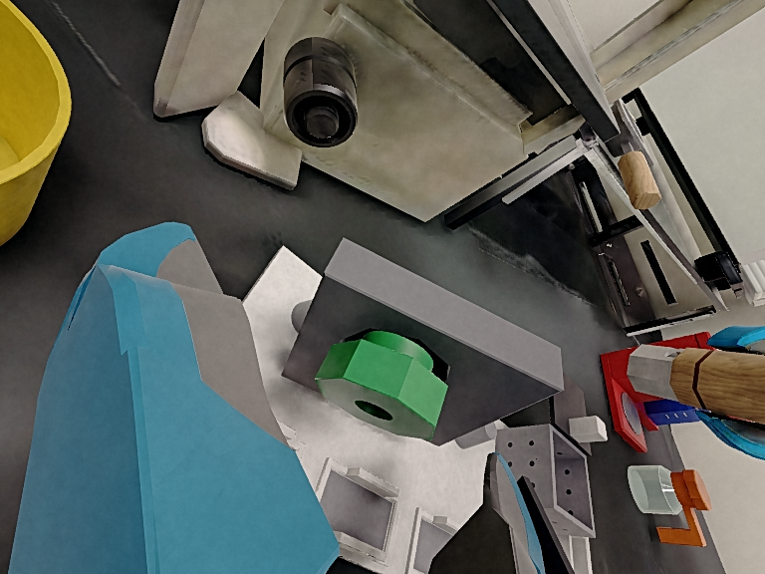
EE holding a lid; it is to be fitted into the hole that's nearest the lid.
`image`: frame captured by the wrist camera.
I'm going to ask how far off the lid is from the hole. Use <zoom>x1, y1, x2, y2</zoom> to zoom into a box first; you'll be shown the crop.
<zoom>260, 190, 500, 430</zoom>
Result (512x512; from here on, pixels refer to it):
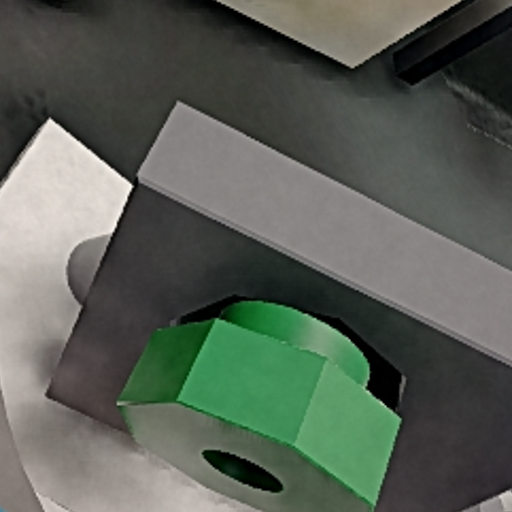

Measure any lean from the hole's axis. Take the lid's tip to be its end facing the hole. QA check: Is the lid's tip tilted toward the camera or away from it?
The tip is tilted 8° toward the camera.

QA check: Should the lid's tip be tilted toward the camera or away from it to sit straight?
The tip should be tilted 8° away from the camera.

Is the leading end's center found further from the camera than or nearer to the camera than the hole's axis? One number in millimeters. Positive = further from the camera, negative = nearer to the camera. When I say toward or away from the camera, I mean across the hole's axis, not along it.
-18.3

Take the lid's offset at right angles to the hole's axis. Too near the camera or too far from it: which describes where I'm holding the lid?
Too near the camera.

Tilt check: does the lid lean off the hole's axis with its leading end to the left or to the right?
right

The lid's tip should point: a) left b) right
a

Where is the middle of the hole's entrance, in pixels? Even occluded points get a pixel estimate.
(283, 375)

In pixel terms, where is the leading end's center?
(293, 346)

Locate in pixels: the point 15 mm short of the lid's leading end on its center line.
(261, 425)

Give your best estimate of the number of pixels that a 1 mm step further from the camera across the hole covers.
2.6

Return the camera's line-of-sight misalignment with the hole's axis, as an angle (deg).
60

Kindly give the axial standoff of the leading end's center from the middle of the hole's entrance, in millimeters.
4.4

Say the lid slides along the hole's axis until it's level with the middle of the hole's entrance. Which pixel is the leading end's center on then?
(299, 325)

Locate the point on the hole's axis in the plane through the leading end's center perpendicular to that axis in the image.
(277, 395)
